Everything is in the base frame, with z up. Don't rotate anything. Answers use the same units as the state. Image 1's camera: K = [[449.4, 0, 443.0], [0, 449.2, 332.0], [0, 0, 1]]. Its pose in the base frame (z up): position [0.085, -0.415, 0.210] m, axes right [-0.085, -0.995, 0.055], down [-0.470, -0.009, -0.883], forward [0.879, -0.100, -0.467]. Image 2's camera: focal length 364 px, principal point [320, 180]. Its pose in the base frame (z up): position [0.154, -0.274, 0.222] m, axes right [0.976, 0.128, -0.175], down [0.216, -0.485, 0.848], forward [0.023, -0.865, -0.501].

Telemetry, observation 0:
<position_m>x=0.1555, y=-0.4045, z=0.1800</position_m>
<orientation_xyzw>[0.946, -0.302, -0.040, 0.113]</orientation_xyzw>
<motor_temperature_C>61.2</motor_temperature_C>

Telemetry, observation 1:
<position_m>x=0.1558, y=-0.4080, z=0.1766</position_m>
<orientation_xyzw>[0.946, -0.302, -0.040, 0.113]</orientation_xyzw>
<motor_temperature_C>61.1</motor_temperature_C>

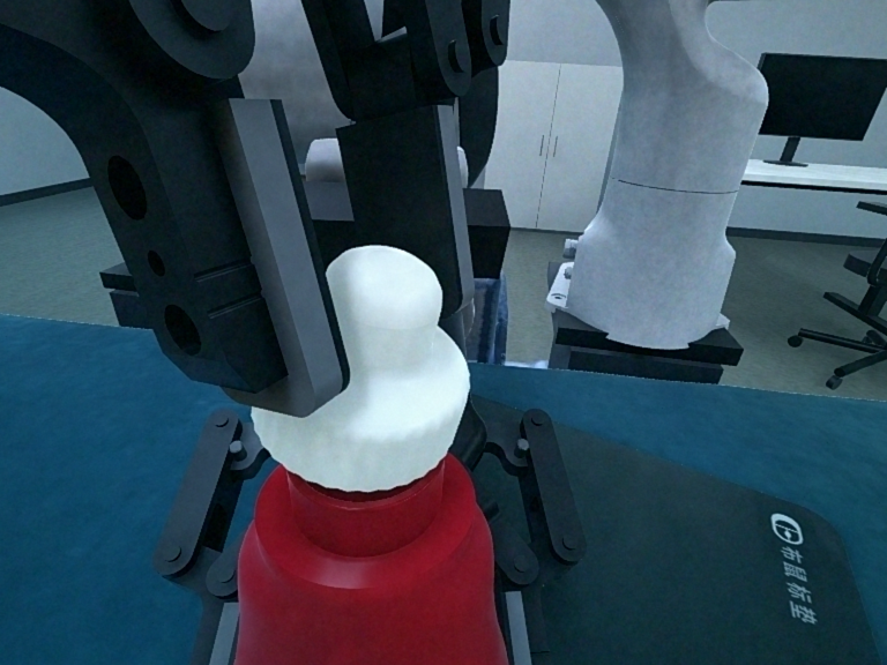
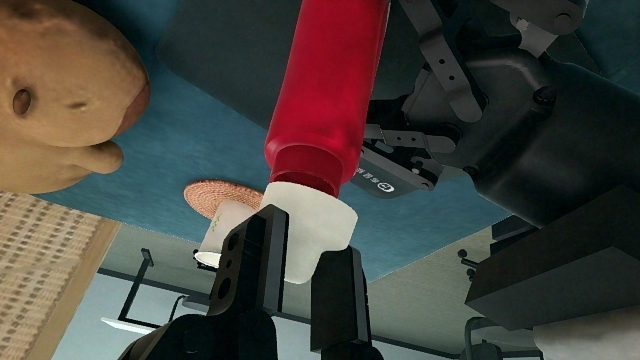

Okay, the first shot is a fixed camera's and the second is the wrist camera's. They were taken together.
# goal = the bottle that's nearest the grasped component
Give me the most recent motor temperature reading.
61.1 C
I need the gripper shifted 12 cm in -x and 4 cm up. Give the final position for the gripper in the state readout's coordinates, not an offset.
x=0.0358, y=-0.4080, z=0.2166
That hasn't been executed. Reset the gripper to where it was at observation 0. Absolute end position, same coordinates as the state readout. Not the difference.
x=0.1555, y=-0.4045, z=0.1800
